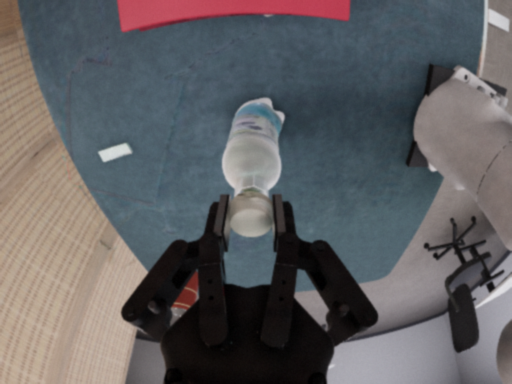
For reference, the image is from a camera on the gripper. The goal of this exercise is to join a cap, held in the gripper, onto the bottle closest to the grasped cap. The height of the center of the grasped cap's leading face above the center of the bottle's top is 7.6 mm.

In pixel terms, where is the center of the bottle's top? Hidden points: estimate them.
(251, 198)
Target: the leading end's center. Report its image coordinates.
(251, 207)
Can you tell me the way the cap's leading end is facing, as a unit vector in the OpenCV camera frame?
[0.02, -0.66, 0.75]
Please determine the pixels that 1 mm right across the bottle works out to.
1.3
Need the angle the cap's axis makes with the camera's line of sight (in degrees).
45
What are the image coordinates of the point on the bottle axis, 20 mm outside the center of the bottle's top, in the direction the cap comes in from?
(250, 217)
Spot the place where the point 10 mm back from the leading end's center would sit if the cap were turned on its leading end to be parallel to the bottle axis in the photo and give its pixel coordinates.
(251, 217)
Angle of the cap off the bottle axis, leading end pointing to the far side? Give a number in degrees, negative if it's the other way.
-1
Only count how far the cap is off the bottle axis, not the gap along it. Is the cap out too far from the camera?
Yes
